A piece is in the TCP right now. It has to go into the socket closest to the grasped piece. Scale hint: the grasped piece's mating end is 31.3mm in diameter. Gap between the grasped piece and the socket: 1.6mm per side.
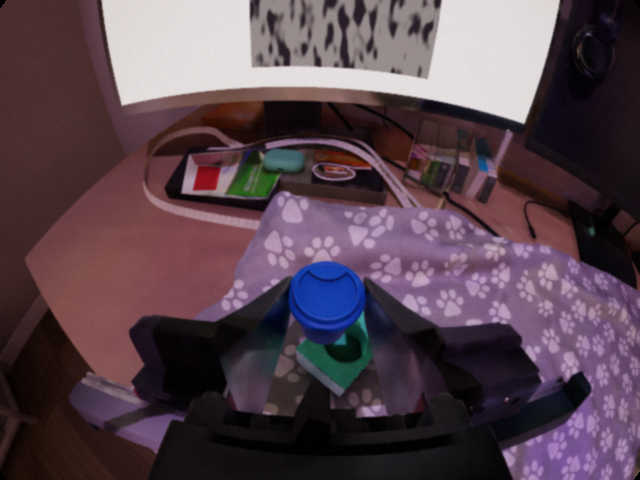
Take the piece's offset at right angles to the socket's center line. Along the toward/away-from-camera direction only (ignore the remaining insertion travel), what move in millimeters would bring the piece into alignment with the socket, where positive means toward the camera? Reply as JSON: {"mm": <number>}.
{"mm": -9.1}
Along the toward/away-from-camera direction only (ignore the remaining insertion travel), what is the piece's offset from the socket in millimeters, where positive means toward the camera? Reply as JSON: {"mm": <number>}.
{"mm": 9.1}
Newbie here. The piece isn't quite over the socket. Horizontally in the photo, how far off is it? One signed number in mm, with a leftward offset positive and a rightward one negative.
+17.7 mm
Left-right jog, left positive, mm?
-17.7 mm
